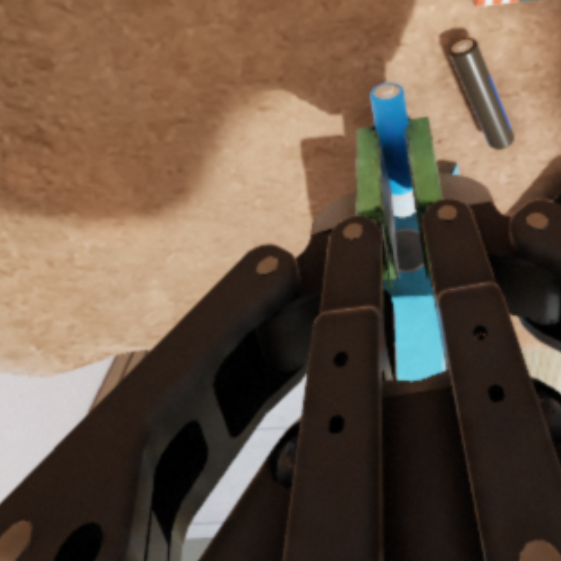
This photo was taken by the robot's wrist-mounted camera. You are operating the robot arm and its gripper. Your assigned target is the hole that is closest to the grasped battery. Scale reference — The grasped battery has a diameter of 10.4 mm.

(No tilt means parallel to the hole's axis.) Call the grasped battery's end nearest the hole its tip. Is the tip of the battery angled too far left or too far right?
Too far right
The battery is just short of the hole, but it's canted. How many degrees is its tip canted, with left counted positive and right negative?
-4°
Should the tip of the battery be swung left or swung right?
It should be swung left.
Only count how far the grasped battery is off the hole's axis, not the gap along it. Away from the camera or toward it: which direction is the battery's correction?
Toward the camera.
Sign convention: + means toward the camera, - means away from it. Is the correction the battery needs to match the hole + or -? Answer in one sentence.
The correction is +.
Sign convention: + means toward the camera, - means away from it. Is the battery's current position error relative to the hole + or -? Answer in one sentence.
The error is -.
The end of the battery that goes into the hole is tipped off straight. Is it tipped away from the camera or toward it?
toward
